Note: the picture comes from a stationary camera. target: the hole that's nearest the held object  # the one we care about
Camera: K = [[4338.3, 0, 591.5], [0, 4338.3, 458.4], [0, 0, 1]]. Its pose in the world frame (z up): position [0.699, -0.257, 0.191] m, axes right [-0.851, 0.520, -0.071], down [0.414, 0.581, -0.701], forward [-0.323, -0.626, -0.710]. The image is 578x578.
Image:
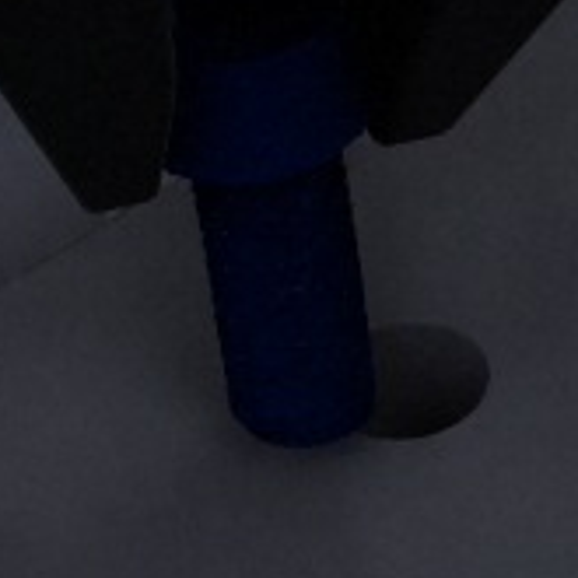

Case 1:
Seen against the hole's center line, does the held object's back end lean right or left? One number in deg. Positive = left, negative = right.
0
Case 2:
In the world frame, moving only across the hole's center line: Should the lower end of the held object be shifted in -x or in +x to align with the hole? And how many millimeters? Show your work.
Move right ≈ 5.8 mm, along [-0.92, 0.39, 0.00]
Move away from the camera ≈ 2.2 mm, along [-0.39, -0.92, 0.00]
x: 5.8 × -0.92 + 2.2 × -0.39 = -6.2 mm
So: -x, 6.2 mm
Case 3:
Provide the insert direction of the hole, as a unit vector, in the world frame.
[0.00, 0.00, -1.00]
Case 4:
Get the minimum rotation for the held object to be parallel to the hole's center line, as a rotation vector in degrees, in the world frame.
[-4, 2, 0]
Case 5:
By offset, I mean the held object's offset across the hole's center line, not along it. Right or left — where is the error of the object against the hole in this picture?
Left
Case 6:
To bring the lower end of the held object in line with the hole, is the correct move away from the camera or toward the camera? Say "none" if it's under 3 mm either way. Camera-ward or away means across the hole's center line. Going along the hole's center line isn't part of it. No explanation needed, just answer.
none
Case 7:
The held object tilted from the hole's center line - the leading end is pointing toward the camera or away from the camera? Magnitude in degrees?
toward, 4°
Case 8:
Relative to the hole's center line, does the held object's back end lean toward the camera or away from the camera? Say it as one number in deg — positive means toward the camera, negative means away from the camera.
-4
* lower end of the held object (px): x=304, y=402
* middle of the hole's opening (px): x=405, y=377
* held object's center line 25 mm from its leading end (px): x=243, y=39
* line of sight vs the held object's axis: 50°
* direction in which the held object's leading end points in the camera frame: [0.08, 0.75, 0.66]
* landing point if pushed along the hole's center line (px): x=307, y=420
